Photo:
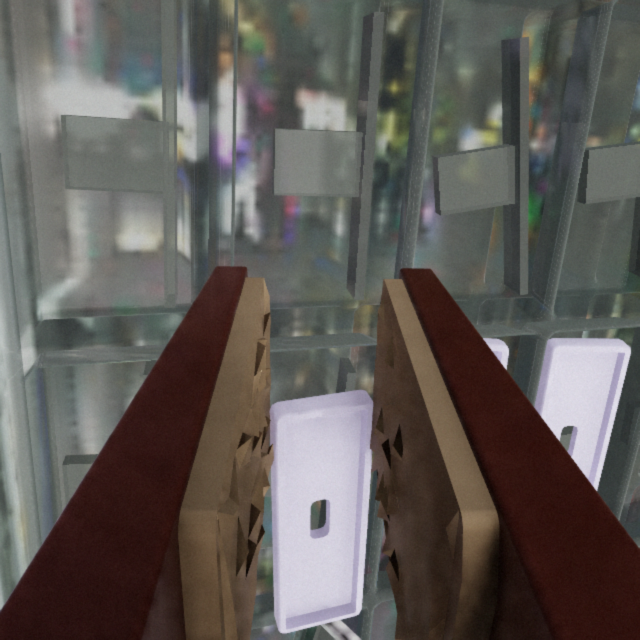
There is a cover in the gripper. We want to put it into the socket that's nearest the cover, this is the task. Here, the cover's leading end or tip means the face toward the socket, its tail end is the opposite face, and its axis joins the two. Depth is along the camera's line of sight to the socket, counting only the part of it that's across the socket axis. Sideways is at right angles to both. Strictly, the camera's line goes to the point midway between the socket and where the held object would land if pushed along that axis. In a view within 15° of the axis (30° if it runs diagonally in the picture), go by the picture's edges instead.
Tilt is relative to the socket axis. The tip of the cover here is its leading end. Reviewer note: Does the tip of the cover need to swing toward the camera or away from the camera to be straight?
The tip needs to swing 5° away from the camera.
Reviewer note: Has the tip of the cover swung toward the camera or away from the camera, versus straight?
The tip has swung 5° toward the camera.
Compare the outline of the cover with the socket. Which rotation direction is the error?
Counterclockwise
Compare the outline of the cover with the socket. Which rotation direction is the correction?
Clockwise
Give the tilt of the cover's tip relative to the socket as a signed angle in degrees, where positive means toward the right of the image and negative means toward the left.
+4°
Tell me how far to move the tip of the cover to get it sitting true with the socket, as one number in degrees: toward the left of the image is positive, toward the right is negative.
4°
